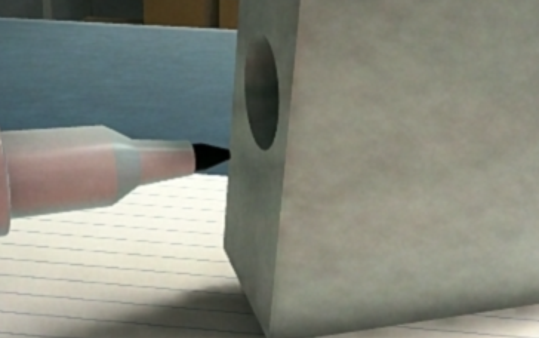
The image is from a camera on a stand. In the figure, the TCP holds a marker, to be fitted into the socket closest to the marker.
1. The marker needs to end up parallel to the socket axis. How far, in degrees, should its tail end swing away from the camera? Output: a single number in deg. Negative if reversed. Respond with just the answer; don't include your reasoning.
4
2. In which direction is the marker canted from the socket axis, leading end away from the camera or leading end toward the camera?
Away
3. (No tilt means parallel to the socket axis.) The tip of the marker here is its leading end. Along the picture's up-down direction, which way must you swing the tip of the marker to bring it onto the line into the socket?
Downward
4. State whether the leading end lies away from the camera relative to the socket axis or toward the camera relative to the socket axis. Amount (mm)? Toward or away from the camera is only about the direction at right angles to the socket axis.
2 mm toward
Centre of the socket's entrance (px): [260, 91]
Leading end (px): [228, 154]
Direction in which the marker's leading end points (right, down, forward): [0.85, -0.11, 0.52]
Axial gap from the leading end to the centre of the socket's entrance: 6 mm
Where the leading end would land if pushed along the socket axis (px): [268, 151]
